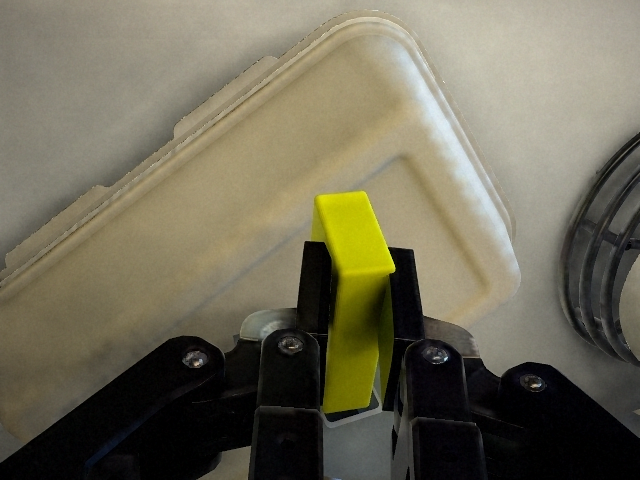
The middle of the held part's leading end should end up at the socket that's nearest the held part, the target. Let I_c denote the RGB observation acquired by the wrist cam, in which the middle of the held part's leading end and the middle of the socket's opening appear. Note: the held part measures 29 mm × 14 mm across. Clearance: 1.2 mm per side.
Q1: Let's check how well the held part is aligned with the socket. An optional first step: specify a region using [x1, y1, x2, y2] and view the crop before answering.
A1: [230, 160, 540, 470]
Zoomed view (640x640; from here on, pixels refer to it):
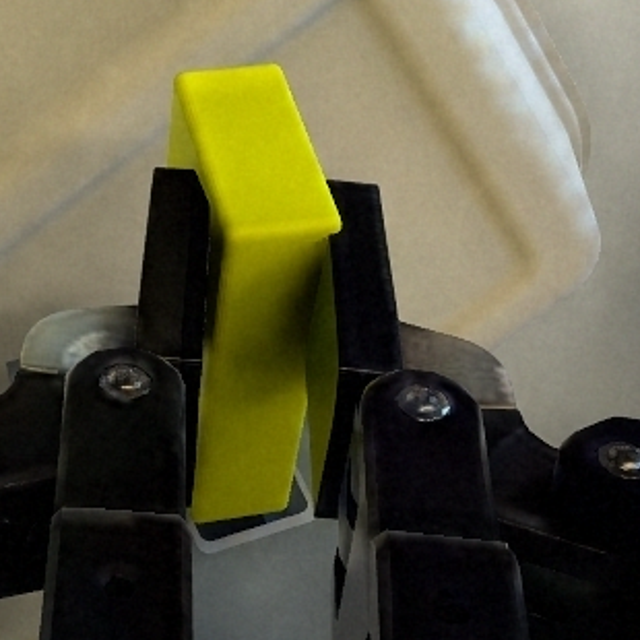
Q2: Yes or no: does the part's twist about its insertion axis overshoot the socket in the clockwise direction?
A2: Yes
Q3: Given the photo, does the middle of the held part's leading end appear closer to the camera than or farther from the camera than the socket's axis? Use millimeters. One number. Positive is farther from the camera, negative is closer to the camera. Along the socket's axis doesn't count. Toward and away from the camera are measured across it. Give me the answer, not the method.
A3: -1.5
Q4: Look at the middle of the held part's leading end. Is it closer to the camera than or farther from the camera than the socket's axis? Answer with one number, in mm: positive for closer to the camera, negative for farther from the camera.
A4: 1.5
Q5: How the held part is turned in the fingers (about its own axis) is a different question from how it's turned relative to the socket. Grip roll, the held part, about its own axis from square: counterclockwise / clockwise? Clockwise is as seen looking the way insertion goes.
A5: Counterclockwise
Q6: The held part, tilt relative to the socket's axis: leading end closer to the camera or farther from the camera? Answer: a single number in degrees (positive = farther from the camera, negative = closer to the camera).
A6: -4
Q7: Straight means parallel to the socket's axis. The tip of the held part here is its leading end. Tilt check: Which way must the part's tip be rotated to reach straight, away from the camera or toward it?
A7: The tip must be rotated 4° away from the camera.
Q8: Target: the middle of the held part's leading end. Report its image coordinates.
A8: (216, 436)
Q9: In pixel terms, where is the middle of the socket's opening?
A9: (216, 436)
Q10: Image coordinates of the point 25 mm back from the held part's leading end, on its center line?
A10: (231, 324)
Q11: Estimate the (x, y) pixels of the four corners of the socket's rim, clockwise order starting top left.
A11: (127, 367), (228, 338), (311, 509), (203, 544)
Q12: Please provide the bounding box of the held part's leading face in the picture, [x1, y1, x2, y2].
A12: [148, 352, 288, 528]
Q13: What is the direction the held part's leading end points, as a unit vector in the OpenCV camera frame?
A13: [-0.07, 0.72, 0.69]
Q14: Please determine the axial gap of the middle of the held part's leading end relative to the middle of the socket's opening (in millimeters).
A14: 2.3
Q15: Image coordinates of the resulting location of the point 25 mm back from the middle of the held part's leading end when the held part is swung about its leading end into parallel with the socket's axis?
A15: (228, 333)
